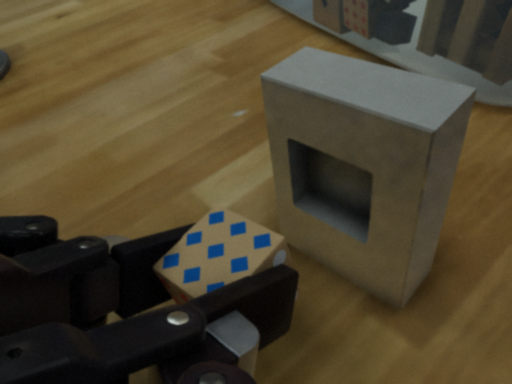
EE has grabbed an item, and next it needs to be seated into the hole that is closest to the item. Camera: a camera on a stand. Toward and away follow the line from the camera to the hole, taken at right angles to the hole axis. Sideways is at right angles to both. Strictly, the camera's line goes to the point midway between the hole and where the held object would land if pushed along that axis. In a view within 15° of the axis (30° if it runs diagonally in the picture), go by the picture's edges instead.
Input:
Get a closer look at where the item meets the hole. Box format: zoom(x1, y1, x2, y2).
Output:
zoom(140, 50, 410, 320)
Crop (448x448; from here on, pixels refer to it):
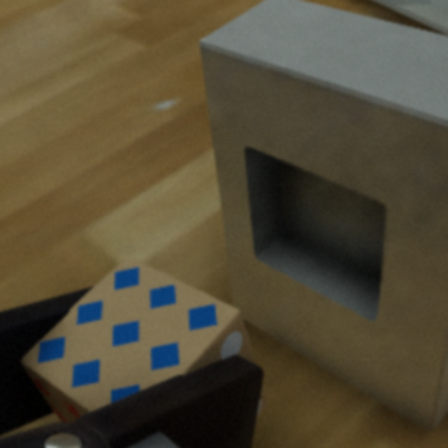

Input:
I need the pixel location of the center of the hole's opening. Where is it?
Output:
(311, 235)

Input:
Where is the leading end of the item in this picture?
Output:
(202, 327)

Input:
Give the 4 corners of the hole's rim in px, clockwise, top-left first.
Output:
(243, 144), (387, 204), (377, 324), (254, 258)

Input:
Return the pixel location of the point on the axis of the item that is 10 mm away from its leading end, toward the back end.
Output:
(168, 362)

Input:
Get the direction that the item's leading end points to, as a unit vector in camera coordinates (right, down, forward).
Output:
[0.66, -0.62, 0.43]

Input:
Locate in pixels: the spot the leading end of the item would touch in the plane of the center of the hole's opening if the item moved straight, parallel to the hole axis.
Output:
(289, 247)

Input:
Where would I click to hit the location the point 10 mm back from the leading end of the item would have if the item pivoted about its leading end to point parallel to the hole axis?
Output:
(167, 359)

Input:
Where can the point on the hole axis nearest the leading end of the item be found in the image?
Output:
(220, 319)

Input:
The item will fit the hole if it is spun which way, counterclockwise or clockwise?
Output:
clockwise

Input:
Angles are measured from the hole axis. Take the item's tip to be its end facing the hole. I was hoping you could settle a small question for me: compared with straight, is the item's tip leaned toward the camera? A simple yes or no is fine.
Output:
Yes

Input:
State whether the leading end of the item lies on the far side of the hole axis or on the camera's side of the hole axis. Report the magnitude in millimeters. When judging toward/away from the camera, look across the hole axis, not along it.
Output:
9.0 mm to the far side

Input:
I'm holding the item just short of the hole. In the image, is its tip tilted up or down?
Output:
Up

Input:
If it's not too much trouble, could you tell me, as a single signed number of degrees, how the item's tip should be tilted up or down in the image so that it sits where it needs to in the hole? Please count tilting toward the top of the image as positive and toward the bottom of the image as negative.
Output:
-3.1°
